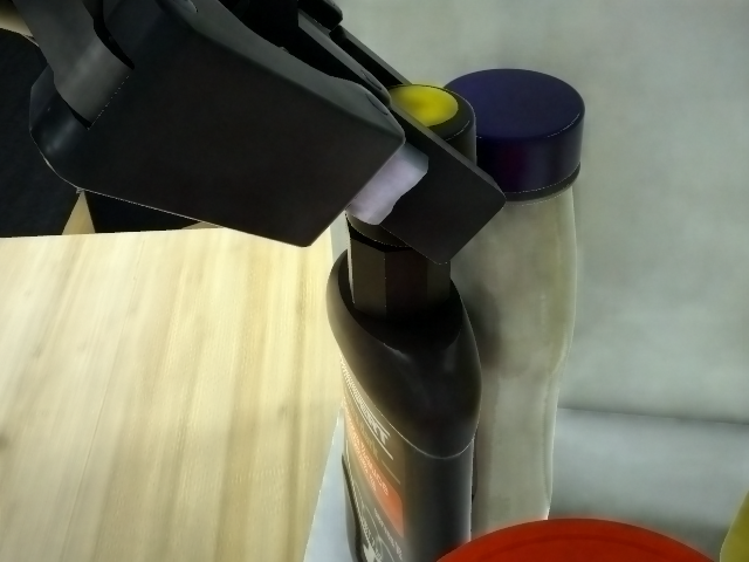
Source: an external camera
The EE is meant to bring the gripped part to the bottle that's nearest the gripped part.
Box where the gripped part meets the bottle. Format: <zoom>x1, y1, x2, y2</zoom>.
<zoom>310, 70, 540, 300</zoom>
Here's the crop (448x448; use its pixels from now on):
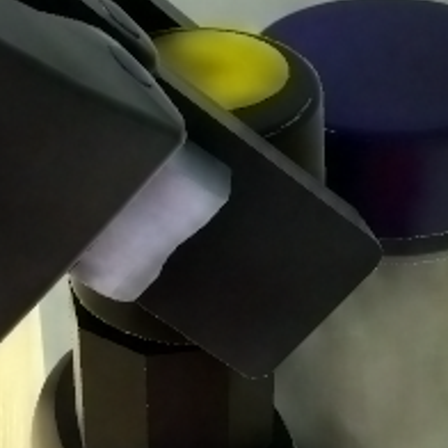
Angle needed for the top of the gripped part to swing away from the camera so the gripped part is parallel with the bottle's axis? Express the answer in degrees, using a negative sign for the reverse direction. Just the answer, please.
0
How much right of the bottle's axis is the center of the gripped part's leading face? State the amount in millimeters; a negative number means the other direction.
3.4
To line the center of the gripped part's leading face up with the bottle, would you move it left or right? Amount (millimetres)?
left, 3.4 mm
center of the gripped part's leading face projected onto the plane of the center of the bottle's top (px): [197, 285]
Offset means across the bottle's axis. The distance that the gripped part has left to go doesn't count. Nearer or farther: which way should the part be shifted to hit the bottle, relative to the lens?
Nearer
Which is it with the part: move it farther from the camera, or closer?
Move it closer to the camera, 1.3 mm.
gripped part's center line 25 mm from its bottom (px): [199, 89]
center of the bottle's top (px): [170, 291]
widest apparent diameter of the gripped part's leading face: 258 px
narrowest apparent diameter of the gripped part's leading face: 148 px
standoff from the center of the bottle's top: 2.4 mm
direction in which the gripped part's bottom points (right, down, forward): [0.02, 0.77, 0.63]
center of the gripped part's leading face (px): [197, 269]
